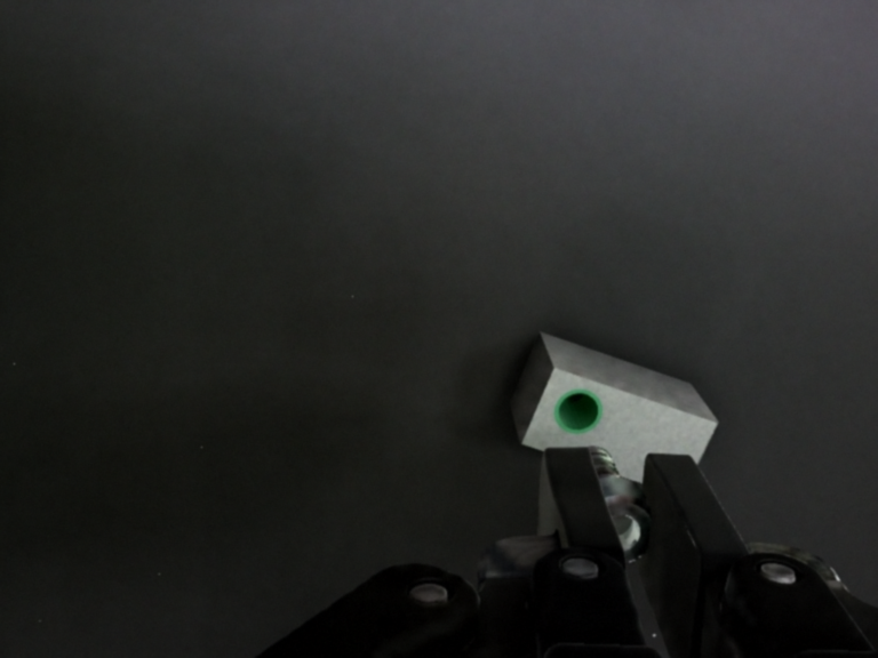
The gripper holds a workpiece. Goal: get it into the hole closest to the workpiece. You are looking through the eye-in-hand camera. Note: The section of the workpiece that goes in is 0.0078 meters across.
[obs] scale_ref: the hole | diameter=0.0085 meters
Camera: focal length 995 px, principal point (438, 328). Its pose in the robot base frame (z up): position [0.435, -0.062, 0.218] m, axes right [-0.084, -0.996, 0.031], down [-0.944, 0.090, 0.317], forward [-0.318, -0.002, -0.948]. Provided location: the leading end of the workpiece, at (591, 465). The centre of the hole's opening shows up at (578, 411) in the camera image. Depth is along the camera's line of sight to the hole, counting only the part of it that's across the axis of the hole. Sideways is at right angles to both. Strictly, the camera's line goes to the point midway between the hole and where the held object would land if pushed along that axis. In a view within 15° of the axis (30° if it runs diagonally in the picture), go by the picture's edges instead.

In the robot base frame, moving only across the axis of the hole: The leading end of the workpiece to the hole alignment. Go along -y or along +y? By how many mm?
3 mm -y

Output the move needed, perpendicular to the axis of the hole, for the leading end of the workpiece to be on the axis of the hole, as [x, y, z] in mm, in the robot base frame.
[-3.0, -2.6, 0.0]

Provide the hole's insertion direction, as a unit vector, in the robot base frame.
[0.00, 0.00, -1.00]

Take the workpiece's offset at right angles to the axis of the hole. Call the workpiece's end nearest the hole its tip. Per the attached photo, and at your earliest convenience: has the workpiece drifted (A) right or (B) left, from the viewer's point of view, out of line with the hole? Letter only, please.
B

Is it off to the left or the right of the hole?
left

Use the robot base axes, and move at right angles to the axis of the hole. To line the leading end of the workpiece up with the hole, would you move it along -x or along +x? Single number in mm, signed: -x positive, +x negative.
3

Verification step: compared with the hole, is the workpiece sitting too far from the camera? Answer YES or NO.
NO

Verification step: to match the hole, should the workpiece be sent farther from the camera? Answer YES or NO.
YES
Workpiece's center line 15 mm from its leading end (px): (607, 505)
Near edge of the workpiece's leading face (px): (584, 447)
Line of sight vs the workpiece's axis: 28°
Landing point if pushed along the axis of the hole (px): (565, 399)
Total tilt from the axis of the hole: 0°
